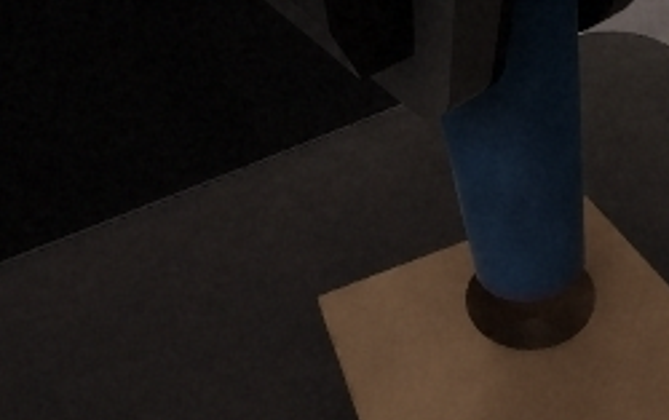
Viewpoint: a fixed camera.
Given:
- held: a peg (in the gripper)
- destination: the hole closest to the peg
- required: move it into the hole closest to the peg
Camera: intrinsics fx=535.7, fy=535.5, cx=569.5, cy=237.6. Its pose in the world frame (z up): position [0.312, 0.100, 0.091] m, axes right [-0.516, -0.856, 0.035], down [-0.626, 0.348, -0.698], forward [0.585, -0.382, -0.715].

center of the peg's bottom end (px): x=530, y=262
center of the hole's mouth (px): x=531, y=294
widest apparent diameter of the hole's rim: 130 px
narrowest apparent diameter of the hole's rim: 103 px
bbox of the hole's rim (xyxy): [465, 246, 595, 350]
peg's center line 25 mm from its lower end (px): x=510, y=105
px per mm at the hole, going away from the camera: 5.1
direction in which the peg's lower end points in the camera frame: [0.04, 0.74, 0.67]
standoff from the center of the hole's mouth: 7.6 mm
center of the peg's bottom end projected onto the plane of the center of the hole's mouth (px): x=531, y=294

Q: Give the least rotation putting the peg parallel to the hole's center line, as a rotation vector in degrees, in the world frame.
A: [2, -6, 0]

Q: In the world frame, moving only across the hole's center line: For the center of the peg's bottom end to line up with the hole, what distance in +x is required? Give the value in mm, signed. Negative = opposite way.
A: 0.1

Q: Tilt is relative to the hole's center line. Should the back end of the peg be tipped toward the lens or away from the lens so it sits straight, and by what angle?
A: Toward the lens, 4°

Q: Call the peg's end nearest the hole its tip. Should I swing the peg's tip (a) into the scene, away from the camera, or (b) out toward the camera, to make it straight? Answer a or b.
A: a

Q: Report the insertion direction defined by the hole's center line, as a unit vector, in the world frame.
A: [0.00, 0.00, -1.00]
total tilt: 6°
